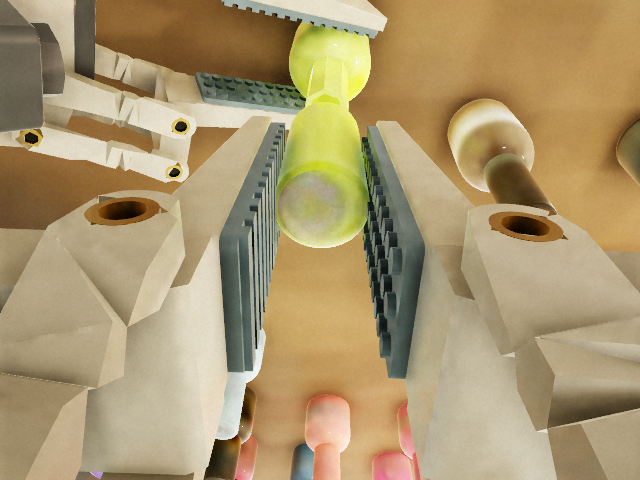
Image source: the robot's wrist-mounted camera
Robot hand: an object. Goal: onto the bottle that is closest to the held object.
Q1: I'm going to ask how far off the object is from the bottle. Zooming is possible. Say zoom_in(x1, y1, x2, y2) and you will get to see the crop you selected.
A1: zoom_in(200, 20, 470, 290)
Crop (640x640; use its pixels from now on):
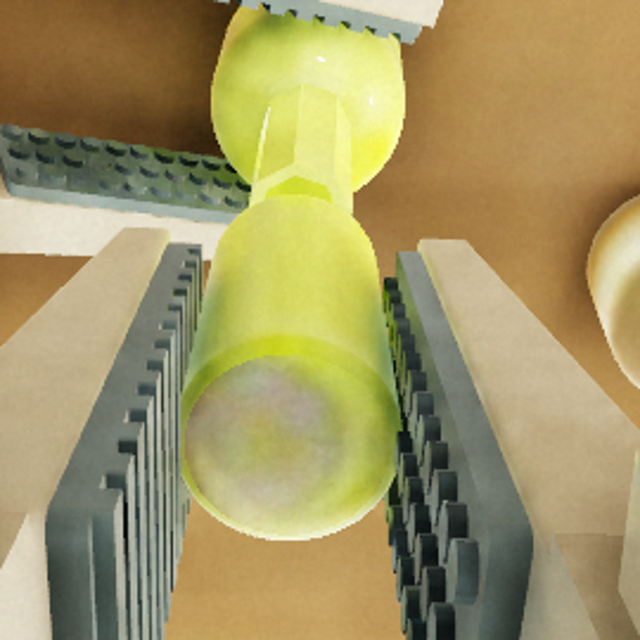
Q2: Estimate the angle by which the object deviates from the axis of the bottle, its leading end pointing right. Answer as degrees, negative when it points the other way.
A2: -1
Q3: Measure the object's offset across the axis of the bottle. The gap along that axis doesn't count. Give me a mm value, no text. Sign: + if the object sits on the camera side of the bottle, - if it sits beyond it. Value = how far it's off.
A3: 4
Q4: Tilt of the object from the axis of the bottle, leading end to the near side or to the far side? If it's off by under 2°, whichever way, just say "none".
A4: far side
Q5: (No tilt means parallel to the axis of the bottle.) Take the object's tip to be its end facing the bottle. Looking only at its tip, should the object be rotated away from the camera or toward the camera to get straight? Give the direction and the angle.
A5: Toward the camera, 4°
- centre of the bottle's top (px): (299, 215)
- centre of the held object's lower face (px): (294, 273)
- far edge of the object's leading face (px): (289, 349)
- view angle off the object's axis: 20°
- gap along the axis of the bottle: 26 mm
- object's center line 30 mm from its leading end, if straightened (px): (283, 431)
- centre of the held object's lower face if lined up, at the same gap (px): (292, 310)
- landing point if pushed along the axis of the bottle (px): (300, 182)
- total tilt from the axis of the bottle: 4°
